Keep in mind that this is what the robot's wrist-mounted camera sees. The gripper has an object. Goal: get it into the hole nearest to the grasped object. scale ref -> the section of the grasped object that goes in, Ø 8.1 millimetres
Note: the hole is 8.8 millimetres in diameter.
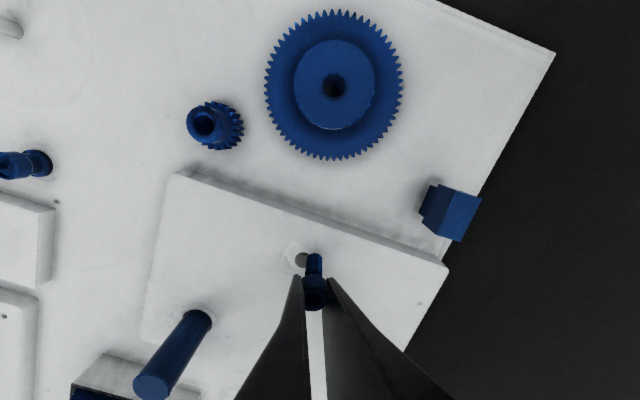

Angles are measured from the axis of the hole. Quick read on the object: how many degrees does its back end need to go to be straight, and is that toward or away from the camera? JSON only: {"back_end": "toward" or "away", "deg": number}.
{"back_end": "toward", "deg": 4}
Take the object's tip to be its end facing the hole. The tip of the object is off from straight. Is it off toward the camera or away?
toward
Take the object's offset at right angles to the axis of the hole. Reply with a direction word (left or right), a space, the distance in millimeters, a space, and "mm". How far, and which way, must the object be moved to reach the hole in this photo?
left 5.7 mm
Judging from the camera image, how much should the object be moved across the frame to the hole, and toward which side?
5.7 mm toward the left
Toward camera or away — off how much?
2.4 mm toward the camera.
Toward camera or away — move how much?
2.4 mm away from the camera.
